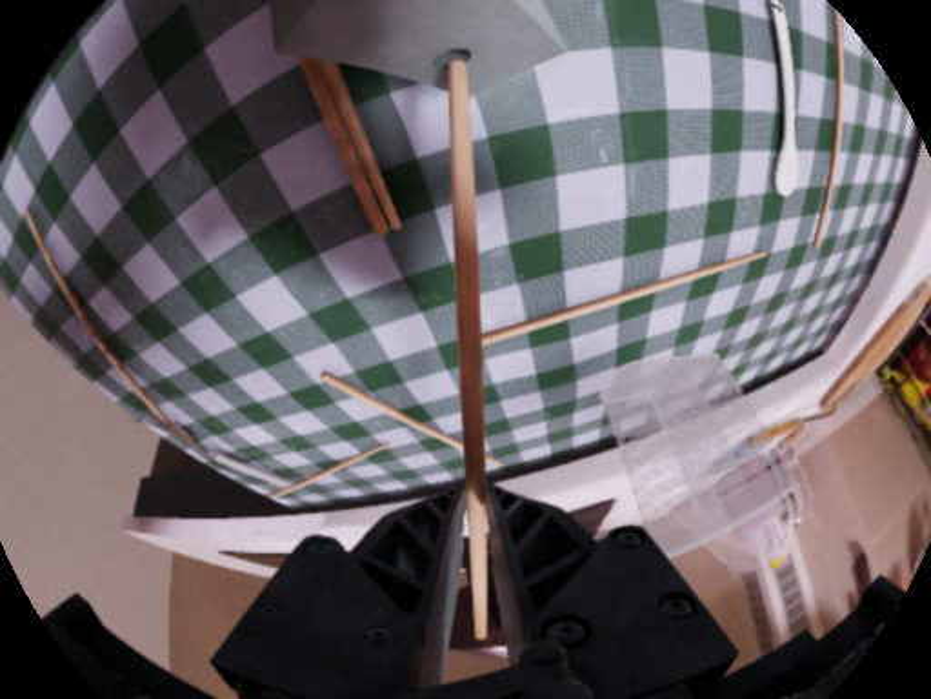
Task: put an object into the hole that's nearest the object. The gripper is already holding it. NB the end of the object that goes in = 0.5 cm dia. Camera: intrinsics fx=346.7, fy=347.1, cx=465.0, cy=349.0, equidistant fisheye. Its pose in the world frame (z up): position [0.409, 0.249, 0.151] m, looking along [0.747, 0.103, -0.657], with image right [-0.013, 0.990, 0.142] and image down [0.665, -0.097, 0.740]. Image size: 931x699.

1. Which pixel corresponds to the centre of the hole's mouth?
(451, 59)
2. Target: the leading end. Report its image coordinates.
(457, 62)
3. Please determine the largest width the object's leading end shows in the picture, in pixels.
19
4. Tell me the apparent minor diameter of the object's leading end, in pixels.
7
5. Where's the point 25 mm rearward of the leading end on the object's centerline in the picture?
(461, 156)
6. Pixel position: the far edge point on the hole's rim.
(455, 68)
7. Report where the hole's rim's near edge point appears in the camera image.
(448, 50)
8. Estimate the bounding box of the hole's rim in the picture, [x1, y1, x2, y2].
[432, 48, 470, 69]
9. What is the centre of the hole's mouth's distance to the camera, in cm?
9.4 cm
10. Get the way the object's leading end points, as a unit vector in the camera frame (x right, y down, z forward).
[-0.04, -0.93, -0.35]
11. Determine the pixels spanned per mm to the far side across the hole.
2.0
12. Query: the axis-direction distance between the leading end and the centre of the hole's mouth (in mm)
2.5
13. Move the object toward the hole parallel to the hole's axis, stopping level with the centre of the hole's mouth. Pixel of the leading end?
(454, 54)
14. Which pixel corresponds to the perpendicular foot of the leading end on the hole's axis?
(454, 66)
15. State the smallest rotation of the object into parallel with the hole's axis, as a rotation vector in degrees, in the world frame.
[-6, -8, 11]
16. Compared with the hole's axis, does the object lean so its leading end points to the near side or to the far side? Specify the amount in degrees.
4 degrees to the near side
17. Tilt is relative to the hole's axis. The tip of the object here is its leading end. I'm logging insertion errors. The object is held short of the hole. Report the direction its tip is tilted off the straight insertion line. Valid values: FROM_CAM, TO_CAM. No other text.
TO_CAM
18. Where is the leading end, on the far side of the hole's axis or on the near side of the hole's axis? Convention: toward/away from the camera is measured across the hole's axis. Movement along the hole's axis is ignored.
near side
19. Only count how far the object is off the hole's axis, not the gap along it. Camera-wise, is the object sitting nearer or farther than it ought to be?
nearer
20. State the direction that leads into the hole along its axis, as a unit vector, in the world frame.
[-0.80, -0.21, -0.57]
